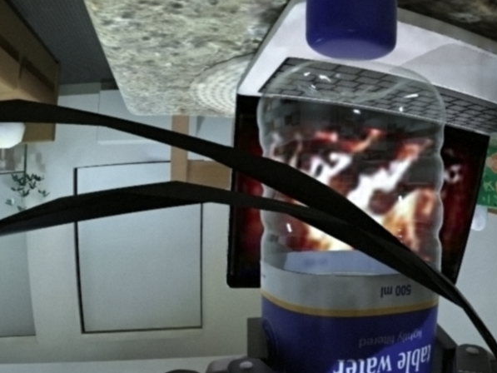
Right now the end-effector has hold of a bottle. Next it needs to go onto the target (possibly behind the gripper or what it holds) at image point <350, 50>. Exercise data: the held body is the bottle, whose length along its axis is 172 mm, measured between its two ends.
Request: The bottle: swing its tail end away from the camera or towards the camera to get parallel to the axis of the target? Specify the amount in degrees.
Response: Away, 1°

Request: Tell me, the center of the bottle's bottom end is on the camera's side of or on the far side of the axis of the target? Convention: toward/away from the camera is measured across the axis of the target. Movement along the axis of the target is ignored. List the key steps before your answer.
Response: Leading end at (348, 79), target at (350, 50)
Gap along the axis ≈ 8.1 mm
Pushed straight on, it lands at (348, 58)
Its miss has a component of 7.9 px away from the camera
Scale that way ≈ 0.91 px/mm
Offset = 7.9 / 0.91 = 8.7 mm
Final answer: Far side

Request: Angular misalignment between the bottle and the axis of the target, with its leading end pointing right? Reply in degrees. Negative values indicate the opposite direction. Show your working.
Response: Leading end at (348, 79)
50 mm back along its center line: (349, 215)
If it were straight, that would be at (341, 215)
The difference has a component of 8.3 px right
At about 2.82 px/mm, that's 8.3 / 2.82 = 2.9 mm
Its tail end leans asin(2.9 / 50) = 3° that way, so its leading end points left
Final answer: -3
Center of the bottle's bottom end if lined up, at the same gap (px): (350, 72)
